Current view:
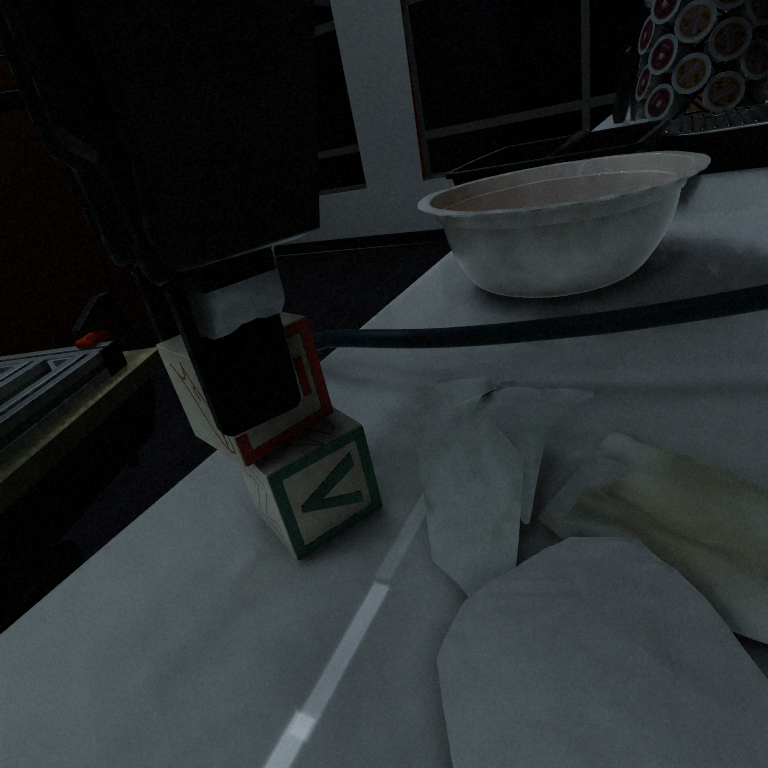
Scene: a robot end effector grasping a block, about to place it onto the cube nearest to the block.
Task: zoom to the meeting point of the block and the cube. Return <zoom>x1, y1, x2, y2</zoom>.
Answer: <zoom>90, 290, 440, 640</zoom>
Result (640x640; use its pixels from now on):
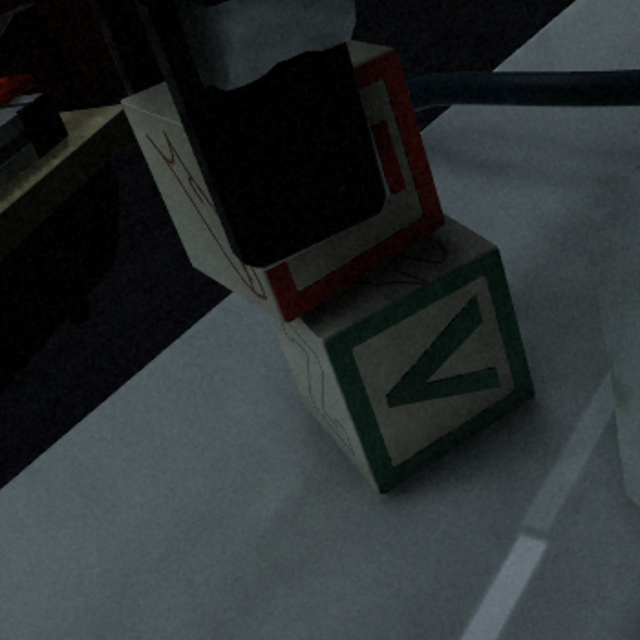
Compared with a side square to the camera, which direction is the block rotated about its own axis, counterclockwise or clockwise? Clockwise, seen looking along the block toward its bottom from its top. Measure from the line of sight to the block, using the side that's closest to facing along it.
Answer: counterclockwise
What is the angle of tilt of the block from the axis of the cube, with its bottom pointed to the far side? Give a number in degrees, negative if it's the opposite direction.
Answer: 0
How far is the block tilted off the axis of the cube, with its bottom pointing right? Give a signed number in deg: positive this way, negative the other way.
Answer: 0
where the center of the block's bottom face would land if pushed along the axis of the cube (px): (320, 254)
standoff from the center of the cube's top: 1.7 mm
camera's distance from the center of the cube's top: 14.6 cm
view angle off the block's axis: 63 degrees
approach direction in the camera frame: [0.19, 0.87, 0.45]
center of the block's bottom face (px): (317, 245)
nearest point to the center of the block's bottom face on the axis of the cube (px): (366, 246)
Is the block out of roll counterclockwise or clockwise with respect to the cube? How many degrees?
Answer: counterclockwise, 9 degrees
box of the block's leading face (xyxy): [191, 183, 447, 326]
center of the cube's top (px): (369, 255)
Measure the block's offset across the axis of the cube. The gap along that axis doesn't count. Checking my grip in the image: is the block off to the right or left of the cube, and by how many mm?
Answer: Left, 7.0 mm
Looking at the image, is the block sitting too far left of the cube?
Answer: Yes
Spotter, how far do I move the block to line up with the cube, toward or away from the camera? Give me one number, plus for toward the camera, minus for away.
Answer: +5.5 mm
